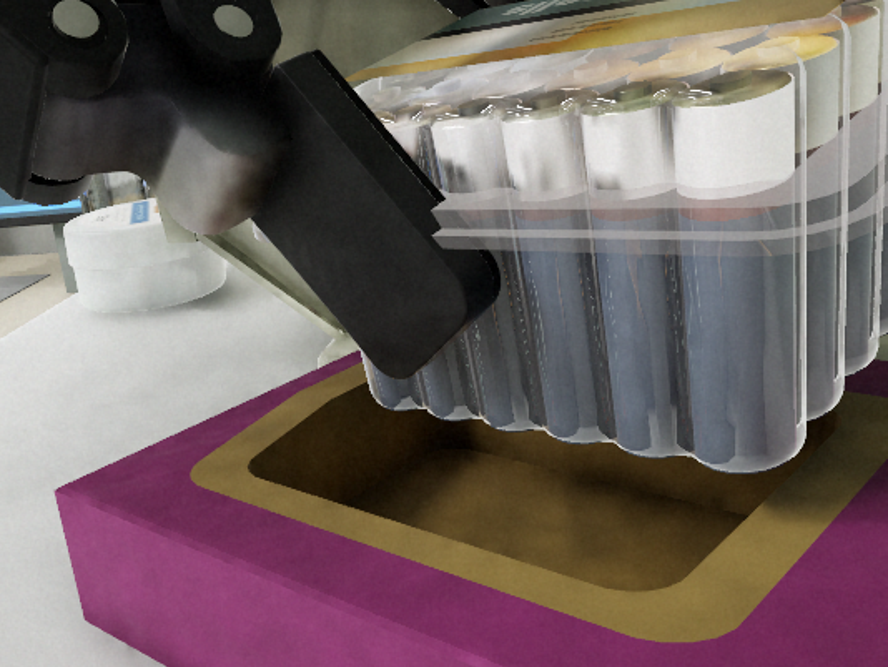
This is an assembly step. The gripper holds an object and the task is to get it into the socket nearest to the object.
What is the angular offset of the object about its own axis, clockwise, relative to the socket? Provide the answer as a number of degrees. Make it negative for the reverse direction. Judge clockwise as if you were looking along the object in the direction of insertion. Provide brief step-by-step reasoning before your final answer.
Across its lower end, its midline runs from (439, 324) to (872, 368)
Matched to the socket, that would run from (437, 326) to (875, 365)
So it's rolled about 1° clockwise
Final answer: 1
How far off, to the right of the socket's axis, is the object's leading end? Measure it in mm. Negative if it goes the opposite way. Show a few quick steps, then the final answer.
Lower end at (620, 342), socket at (515, 436)
Gap along the axis ≈ 10.7 mm
Pushed straight in, it lands at (617, 411)
Its miss has a component of 101.6 px right
Scale that way ≈ 7.13 px/mm
Offset = 101.6 / 7.13 = 14.2 mm
Final answer: 14.2
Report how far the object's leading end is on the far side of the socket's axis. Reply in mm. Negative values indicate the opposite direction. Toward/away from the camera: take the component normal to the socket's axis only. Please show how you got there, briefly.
Lower end at (620, 342), socket at (515, 436)
Gap along the axis ≈ 10.7 mm
Pushed straight in, it lands at (617, 411)
Its miss has a component of 25.1 px to the far side
Scale that way ≈ 2.62 px/mm
Offset = 25.1 / 2.62 = 9.6 mm
Final answer: 9.6
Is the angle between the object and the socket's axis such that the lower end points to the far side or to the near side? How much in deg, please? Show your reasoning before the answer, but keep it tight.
If it were straight, the object would be seen about 72° from end-on
It's seen about 64° from end-on
Its back end leans 72 - 64 = 8° to the near side, so its lower end points to the far side
Final answer: Far side, 8°
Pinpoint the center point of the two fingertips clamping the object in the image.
(608, 255)
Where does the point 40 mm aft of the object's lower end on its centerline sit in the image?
(589, 55)
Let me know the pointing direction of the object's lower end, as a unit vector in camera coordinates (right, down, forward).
[0.28, 0.83, 0.49]
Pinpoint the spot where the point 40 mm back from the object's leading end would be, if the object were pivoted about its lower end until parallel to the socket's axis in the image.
(630, 42)
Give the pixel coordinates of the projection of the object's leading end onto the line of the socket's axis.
(514, 367)
